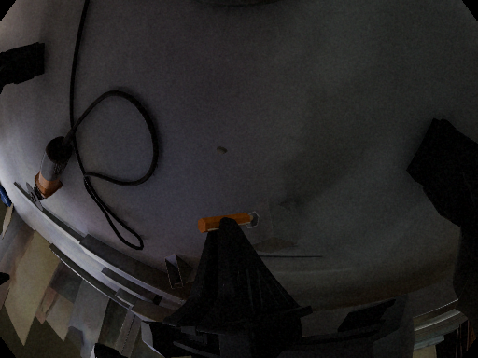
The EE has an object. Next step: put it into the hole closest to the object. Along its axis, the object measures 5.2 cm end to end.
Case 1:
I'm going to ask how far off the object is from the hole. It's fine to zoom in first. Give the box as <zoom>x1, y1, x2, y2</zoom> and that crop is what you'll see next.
<zoom>210, 160, 310, 260</zoom>
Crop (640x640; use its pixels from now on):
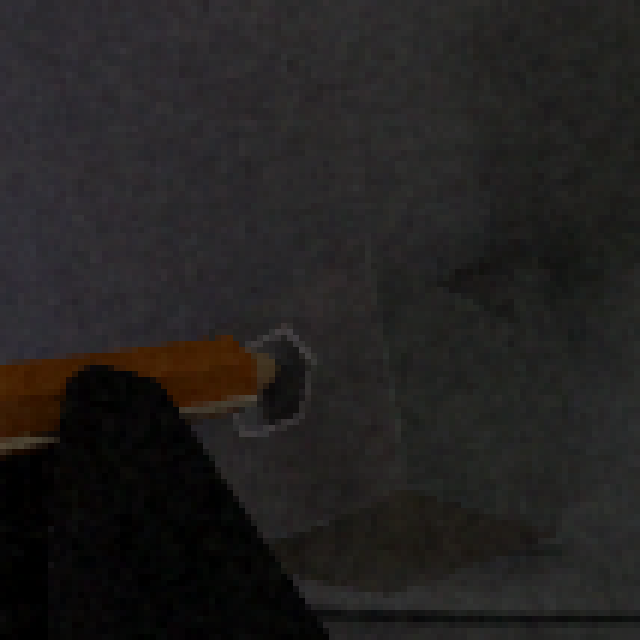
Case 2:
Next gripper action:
Swing the object's tail end 20° toward the top of the picture and 9° away from the viewer, pivoting on its leading end. Move the object 2.6 mm toward the bottom of the picture and 4.4 mm away from the viewer. Then push it straight in.
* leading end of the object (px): [281, 366]
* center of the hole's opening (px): [271, 383]
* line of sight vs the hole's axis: 45°
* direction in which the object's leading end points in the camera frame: [0.70, 0.03, 0.72]
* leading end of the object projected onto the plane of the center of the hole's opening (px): [300, 374]
